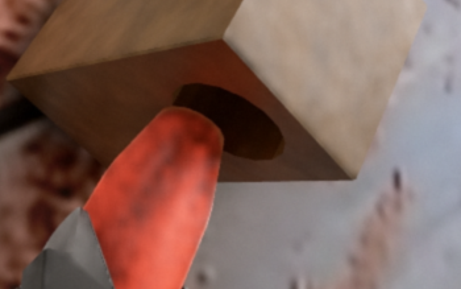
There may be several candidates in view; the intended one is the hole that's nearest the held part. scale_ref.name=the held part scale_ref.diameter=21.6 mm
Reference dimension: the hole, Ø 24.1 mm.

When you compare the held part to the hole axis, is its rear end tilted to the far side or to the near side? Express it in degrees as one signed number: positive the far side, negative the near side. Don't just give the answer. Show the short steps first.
If it were straight, the held part would be seen about 65° from end-on
It's seen about 60° from end-on
Its rear end leans 65 - 60 = 5° to the near side, so its leading end points to the far side
=> -5

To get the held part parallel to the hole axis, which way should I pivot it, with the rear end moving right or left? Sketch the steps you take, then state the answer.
Leading end at (191, 129)
20 mm back along its center line: (147, 216)
If it were straight, that would be at (142, 216)
The difference has a component of 4.1 px right
At about 5.51 px/mm, that's 4.1 / 5.51 = 0.7 mm
Its rear end leans asin(0.7 / 20) = 2° that way, so its leading end points left
=> Left

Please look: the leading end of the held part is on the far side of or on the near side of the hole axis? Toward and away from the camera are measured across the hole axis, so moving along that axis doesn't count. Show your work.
Leading end at (191, 129), hole at (227, 123)
Gap along the axis ≈ 4.1 mm
Pushed straight in, it lands at (200, 112)
Its miss has a component of 4.0 px to the far side
Scale that way ≈ 2.3 px/mm
Offset = 4.0 / 2.3 = 1.7 mm
=> Far side

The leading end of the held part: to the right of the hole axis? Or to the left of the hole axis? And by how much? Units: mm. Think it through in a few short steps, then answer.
Leading end at (191, 129), hole at (227, 123)
Gap along the axis ≈ 4.1 mm
Pushed straight in, it lands at (200, 112)
Its miss has a component of 28.9 px left
Scale that way ≈ 5.11 px/mm
Offset = 28.9 / 5.11 = 5.7 mm
=> Left, 5.7 mm
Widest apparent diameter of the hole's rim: 124 px
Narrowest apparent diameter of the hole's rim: 56 px
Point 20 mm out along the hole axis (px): (181, 210)
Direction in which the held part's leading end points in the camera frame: [0.36, -0.72, 0.59]
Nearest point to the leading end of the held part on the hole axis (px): (218, 139)
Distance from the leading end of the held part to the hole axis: 5.9 mm
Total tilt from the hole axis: 5°
